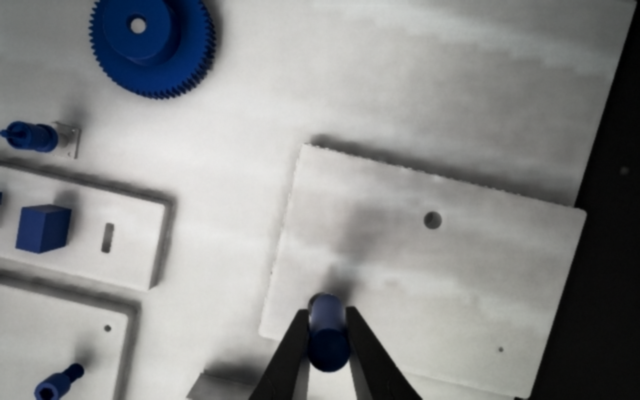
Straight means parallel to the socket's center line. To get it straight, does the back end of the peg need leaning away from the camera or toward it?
Away from the camera
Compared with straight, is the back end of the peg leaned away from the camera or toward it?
Toward the camera
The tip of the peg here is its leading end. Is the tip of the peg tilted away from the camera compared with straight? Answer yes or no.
yes
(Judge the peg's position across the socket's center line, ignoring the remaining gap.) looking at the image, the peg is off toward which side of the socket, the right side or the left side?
the right side
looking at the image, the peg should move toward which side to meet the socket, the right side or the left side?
the left side
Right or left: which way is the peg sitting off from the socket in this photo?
right
